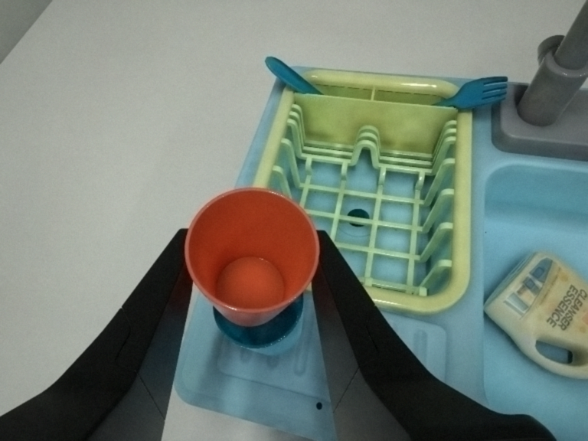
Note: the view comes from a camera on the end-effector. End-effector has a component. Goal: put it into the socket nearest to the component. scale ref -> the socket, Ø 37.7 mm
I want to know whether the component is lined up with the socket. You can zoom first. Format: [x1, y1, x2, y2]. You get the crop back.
[130, 190, 340, 400]
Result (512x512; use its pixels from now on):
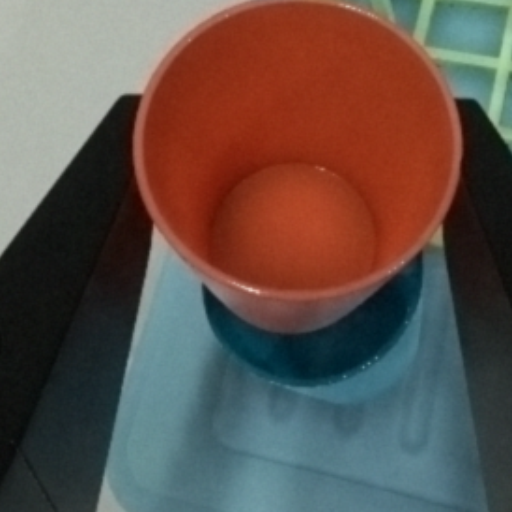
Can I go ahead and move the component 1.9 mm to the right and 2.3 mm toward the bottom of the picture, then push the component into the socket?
No. Swing the component's top 13 deg to the left and 3 deg toward the top of the picture, pivoting on its lower end. Then make that move, and slide it straight in.
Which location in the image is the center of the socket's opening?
(311, 269)
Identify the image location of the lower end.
(293, 244)
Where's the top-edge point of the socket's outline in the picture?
(316, 171)
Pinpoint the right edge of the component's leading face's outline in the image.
(380, 247)
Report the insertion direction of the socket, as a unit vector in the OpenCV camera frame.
[0.10, 0.47, 0.88]
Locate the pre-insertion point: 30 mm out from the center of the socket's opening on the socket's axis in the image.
(275, 214)
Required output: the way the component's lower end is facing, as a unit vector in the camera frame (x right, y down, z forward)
[-0.12, 0.42, 0.90]
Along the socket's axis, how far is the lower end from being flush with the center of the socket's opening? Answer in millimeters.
7.5 mm
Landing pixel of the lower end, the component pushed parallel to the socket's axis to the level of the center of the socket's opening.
(301, 257)
